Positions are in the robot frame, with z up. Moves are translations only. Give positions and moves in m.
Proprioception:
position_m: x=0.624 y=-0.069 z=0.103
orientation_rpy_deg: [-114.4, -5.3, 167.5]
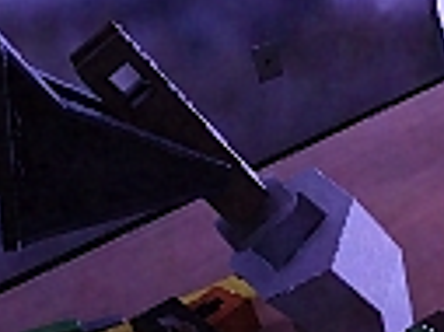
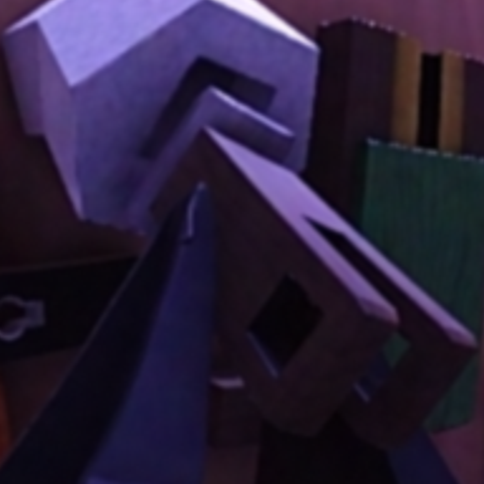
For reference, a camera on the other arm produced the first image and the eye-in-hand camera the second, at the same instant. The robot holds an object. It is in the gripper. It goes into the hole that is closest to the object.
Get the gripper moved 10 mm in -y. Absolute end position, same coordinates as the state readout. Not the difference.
x=0.624 y=-0.079 z=0.103

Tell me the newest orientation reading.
[-114.4, -5.3, 167.5]
